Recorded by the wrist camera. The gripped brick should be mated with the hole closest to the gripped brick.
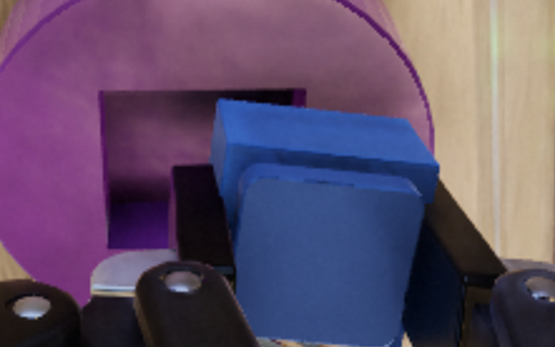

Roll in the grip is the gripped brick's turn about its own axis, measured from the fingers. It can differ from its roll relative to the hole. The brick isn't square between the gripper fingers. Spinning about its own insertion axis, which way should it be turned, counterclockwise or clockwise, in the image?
counterclockwise

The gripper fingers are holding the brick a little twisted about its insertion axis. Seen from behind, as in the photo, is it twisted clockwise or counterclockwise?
Clockwise

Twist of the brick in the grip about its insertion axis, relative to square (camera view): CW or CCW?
CW

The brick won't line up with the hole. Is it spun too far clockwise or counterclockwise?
It's spun 7.6° too far clockwise.

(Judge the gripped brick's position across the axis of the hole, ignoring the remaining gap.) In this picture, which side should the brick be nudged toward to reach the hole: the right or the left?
It should be nudged toward the left.

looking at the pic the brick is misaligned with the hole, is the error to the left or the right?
to the right

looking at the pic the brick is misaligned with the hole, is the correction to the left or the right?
to the left

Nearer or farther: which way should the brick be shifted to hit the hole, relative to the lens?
Farther

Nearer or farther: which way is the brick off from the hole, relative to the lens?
Nearer

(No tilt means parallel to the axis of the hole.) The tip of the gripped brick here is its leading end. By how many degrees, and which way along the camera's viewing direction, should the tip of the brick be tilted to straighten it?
12.5° toward the camera

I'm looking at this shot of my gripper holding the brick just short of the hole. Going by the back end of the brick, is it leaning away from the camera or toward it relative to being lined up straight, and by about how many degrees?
Toward the camera, 12.5°

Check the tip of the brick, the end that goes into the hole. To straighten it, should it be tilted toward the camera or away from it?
Toward the camera

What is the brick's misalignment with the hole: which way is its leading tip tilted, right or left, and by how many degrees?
Left, 2.8 degrees
